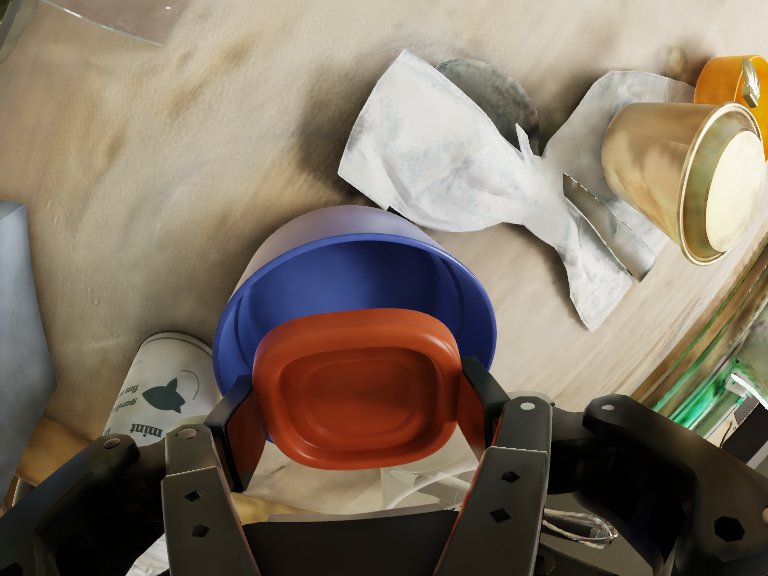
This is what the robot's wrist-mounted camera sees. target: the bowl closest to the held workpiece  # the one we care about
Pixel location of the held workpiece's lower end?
(359, 394)
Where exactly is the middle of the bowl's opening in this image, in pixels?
(360, 372)
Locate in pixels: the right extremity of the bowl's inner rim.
(492, 343)
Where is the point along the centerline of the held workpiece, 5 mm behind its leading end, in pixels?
(360, 404)
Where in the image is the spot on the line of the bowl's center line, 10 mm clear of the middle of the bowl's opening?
(364, 392)
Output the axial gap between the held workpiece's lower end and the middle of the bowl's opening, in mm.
11.3 mm
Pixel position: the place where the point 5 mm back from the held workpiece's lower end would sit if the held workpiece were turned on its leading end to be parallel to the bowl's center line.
(361, 404)
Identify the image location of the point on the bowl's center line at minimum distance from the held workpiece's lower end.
(365, 394)
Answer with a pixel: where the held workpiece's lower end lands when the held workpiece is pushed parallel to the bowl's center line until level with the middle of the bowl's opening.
(355, 372)
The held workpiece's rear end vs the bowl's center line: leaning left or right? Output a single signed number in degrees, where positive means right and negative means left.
-6
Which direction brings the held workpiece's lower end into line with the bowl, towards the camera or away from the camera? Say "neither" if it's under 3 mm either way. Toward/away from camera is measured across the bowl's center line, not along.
neither
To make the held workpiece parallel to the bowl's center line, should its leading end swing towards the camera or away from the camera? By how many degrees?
towards, 1°
